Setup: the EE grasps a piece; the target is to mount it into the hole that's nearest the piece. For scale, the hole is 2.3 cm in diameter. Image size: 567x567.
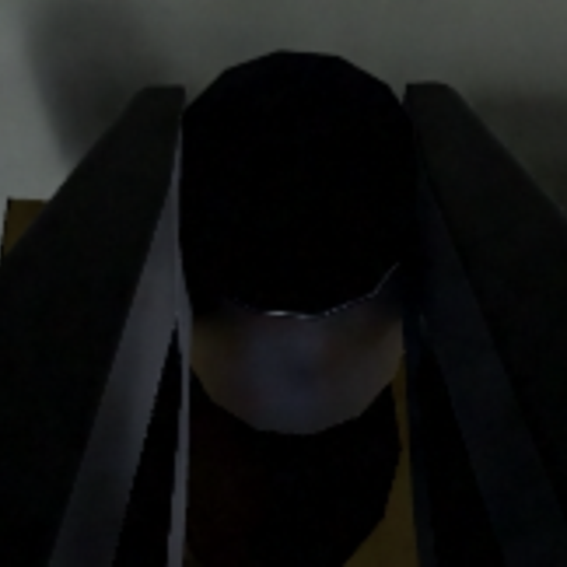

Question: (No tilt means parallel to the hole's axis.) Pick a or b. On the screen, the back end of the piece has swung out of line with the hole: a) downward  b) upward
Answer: b
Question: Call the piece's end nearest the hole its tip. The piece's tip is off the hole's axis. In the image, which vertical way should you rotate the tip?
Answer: Up
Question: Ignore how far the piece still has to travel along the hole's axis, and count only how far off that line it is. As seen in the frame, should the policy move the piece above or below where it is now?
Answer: Below
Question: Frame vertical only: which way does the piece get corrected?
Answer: Toward the bottom
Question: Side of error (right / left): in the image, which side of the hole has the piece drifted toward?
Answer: Right
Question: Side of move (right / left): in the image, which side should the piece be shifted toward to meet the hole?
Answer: Left
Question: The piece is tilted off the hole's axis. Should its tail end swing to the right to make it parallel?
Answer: No
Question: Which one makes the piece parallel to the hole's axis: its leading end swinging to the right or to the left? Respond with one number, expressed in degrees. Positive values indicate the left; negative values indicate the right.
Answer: -6
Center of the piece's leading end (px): (294, 313)
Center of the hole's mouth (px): (256, 437)
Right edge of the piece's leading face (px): (410, 313)
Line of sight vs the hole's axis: 9°
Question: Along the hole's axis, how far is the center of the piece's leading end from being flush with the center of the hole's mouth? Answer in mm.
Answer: Unclear when looking along the axis: about 0 to 7 mm. A look from the side would help.
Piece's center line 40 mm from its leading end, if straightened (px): (221, 217)
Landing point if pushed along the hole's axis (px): (297, 317)
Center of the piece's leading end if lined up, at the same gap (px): (252, 435)
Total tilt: 7°
